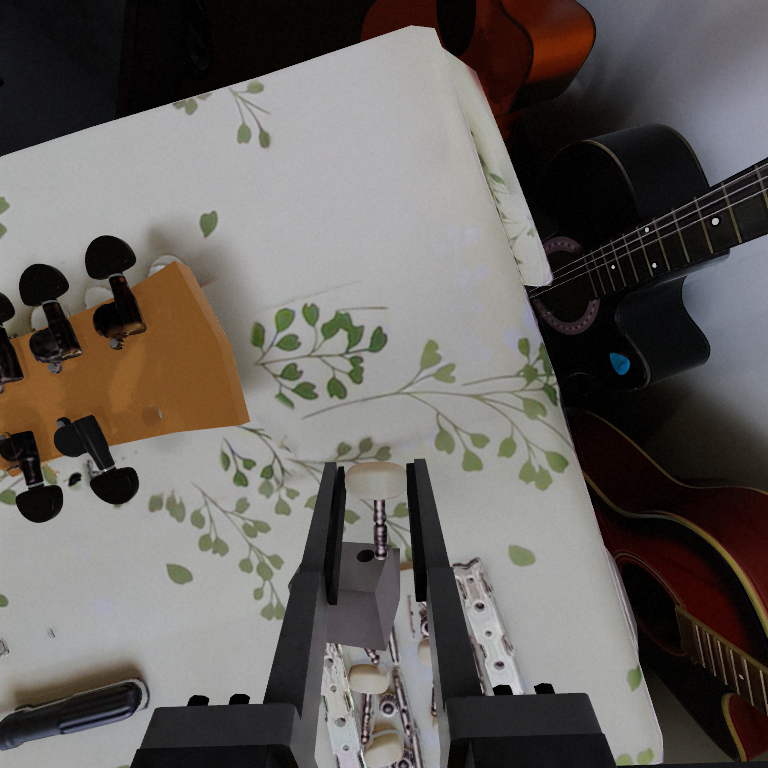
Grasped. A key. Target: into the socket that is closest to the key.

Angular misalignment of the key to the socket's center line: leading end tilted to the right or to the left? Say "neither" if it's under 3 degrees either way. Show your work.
Leading end at (381, 555)
30 mm back along its center line: (378, 486)
If it were straight, that would be at (369, 490)
The difference has a component of 9.4 px to the right
At about 2.69 px/mm, that's 9.4 / 2.69 = 3.5 mm
Its back end leans asin(3.5 / 30) = 7° that way, so its leading end points to the left
Answer: Left
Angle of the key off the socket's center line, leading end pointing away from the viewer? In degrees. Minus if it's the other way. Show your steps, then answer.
If it were straight, the key would be seen about 49° from end-on
It's seen about 53° from end-on
Its back end leans 53 - 49 = 4° away from the viewer, so its leading end points toward the viewer
Answer: -4
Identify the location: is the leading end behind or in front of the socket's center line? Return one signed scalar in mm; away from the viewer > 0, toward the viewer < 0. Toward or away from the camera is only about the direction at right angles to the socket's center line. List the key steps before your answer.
Leading end at (381, 555), socket at (365, 555)
Gap along the axis ≈ 3.7 mm
Pushed straight in, it lands at (382, 563)
Its miss has a component of 11.3 px toward the viewer
Scale that way ≈ 1.77 px/mm
Offset = 11.3 / 1.77 = 6.4 mm
Answer: -6.4
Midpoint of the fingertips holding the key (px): (376, 475)
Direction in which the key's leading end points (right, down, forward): [0.04, 0.97, 0.25]
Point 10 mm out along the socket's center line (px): (361, 535)
